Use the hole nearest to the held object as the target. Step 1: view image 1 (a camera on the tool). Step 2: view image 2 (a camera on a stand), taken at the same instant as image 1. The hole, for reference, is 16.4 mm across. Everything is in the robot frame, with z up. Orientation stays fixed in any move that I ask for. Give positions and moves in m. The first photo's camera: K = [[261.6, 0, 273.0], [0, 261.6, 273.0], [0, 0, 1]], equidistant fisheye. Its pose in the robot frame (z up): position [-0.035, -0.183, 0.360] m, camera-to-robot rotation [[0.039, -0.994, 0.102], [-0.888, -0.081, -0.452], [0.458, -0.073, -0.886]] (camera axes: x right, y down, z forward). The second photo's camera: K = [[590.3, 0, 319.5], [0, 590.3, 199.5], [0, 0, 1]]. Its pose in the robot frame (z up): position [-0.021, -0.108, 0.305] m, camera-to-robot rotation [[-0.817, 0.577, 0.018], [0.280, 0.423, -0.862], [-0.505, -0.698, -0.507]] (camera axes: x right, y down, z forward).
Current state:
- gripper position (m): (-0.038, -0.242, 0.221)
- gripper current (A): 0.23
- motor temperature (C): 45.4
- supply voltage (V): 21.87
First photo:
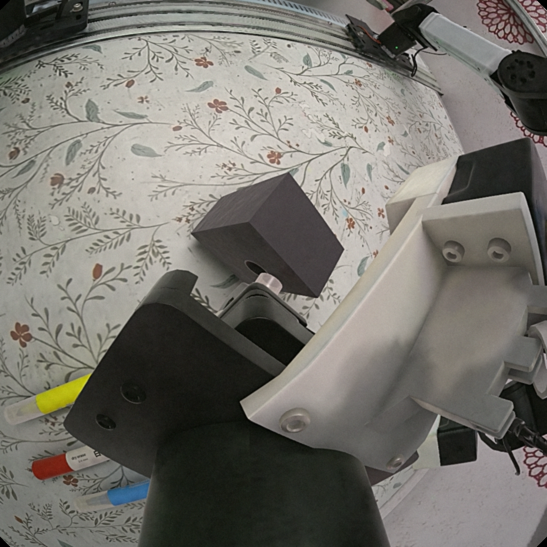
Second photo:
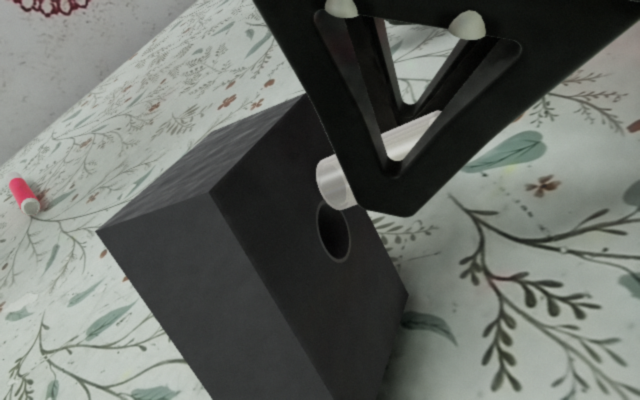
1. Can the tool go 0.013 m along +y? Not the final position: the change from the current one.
(0.000, 0.013, 0.000)
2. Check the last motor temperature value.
45.4 C
